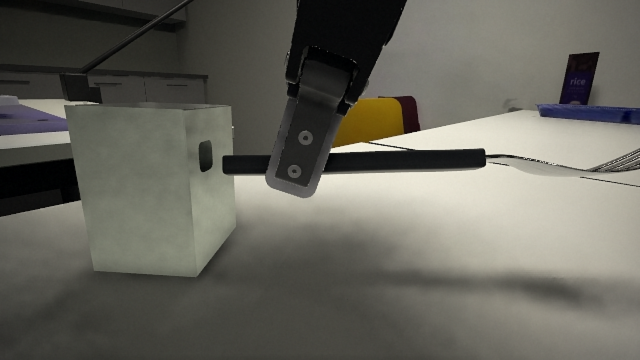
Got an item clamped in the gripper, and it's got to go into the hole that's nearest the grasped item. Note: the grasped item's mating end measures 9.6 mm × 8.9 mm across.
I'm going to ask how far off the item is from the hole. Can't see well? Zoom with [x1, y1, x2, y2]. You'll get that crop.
[170, 120, 280, 230]
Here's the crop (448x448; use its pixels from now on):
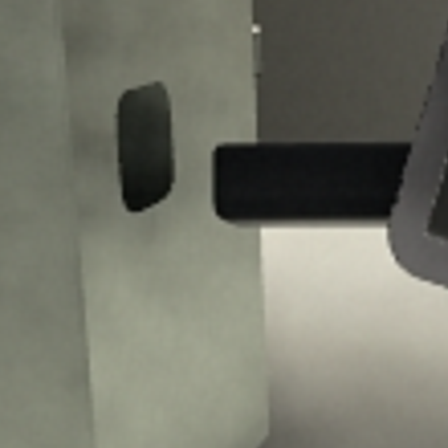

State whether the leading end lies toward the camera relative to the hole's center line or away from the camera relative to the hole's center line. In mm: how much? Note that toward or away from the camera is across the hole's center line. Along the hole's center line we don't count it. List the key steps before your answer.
Leading end at [224, 186], hole at [146, 147]
Gap along the axis ≈ 6.4 mm
Pushed straight in, it lands at [167, 184]
Its miss has a component of 21.3 px away from the camera
Scale that way ≈ 3.79 px/mm
Offset = 21.3 / 3.79 = 5.6 mm
=> Away, 5.6 mm

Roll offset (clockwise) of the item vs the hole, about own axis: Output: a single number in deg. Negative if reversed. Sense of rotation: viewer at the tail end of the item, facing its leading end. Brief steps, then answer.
Across its leading end, its midline runs from [223, 225] to [224, 148]
Matched to the hole, that would run from [228, 224] to [219, 148]
So it's rolled about 21° clockwise
=> 21

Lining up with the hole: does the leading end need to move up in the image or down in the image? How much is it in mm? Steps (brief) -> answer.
Leading end at [224, 186], hole at [146, 147]
Gap along the axis ≈ 6.4 mm
Pushed straight in, it lands at [167, 184]
Its miss has a component of 36.1 px down in the image
Scale that way ≈ 9.26 px/mm
Offset = 36.1 / 9.26 = 3.9 mm
=> Up, 3.9 mm

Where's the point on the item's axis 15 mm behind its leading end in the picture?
[358, 183]

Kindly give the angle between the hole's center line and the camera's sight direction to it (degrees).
67 deg

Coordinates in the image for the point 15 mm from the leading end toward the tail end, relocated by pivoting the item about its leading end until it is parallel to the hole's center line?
[358, 193]
